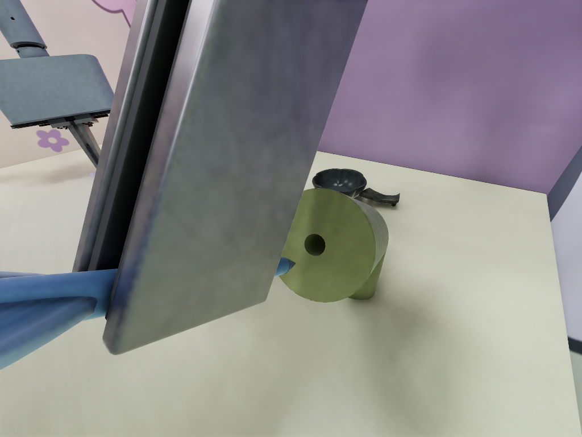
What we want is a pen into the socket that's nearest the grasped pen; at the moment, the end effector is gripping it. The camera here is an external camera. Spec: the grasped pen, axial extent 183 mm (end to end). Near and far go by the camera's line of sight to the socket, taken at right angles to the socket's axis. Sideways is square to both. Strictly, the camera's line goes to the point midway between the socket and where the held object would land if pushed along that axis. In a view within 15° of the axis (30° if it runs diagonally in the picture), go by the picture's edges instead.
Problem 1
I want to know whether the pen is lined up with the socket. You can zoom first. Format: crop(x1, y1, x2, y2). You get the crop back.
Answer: crop(270, 210, 370, 310)
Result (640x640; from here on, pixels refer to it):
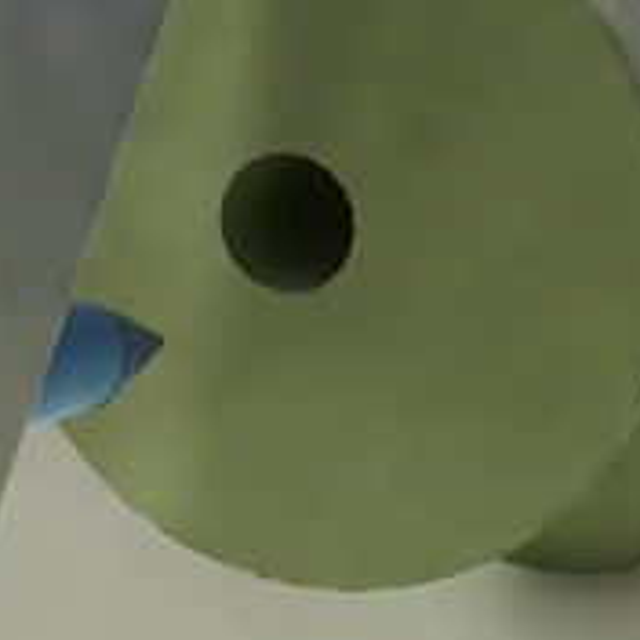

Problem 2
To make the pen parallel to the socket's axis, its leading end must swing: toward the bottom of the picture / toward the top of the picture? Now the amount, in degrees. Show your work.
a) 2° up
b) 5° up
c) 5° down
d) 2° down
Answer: Leading end at (161, 341)
10 mm back along its center line: (73, 355)
If it were straight, that would be at (74, 374)
The difference has a component of 17.6 px toward the top of the picture
At about 18.94 px/mm, that's 17.6 / 18.94 = 0.9 mm
Its rear end leans asin(0.9 / 10) = 5° that way, so its leading end points toward the bottom of the picture
Answer: b

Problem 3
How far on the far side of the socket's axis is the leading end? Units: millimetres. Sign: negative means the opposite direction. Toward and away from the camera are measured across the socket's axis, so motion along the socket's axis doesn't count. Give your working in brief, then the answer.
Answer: Leading end at (161, 341), socket at (285, 222)
Gap along the axis ≈ 6.8 mm
Pushed straight in, it lands at (210, 322)
Its miss has a component of 102.0 px further from the camera
Scale that way ≈ 14.06 px/mm
Offset = 102.0 / 14.06 = 7.3 mm
Answer: 7.3

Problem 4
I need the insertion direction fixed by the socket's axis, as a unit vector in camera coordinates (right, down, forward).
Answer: [0.49, 0.01, 0.87]
